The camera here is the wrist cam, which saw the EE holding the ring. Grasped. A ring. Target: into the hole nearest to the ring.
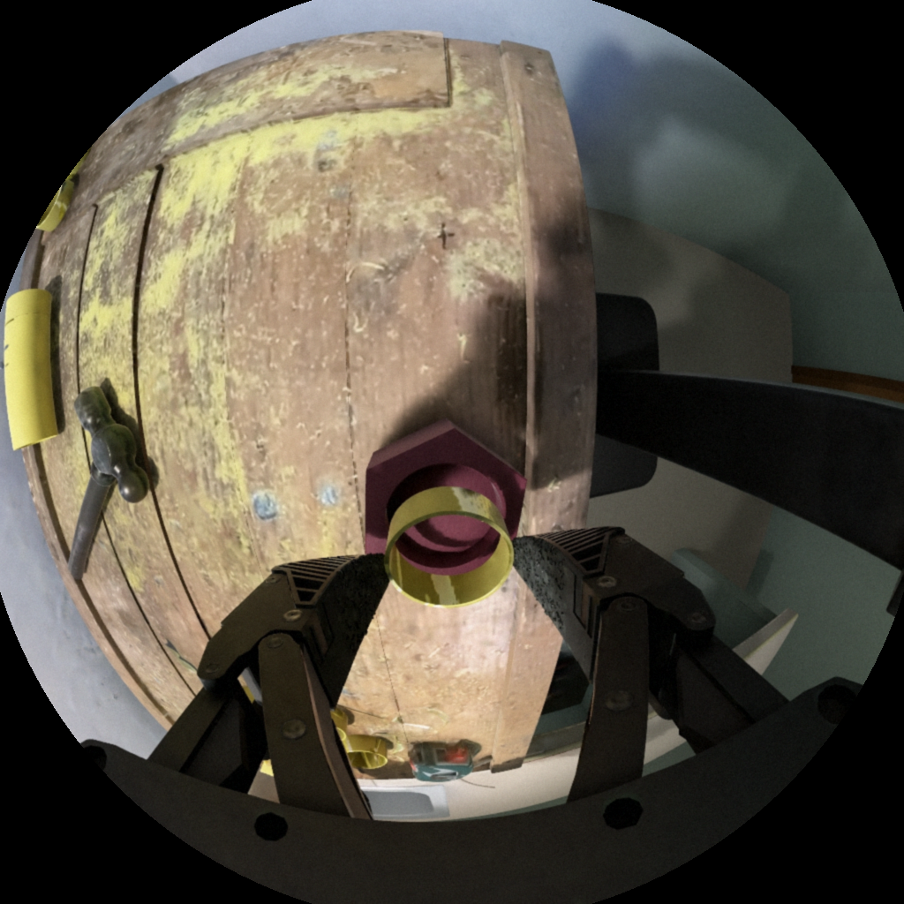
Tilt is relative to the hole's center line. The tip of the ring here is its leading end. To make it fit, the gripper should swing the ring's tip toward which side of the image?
Left
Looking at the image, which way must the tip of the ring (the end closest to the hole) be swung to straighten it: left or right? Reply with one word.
left
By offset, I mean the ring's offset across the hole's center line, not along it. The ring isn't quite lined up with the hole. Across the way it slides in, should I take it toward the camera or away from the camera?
toward
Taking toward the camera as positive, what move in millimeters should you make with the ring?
2.2 mm
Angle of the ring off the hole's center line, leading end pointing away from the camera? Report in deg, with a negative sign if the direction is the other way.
-7
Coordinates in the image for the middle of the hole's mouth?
[445, 519]
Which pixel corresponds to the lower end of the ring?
[447, 535]
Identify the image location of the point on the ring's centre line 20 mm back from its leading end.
[450, 565]
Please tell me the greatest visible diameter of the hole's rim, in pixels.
118 px
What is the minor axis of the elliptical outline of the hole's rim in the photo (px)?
104 px
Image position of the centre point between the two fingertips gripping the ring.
[448, 543]
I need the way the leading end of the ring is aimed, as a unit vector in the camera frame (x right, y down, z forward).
[-0.06, -0.37, 0.93]
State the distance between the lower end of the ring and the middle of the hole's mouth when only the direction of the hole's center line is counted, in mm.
12.2 mm
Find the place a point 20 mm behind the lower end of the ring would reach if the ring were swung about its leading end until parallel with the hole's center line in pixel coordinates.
[453, 559]
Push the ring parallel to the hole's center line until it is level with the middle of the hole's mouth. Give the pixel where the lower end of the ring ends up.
[444, 523]
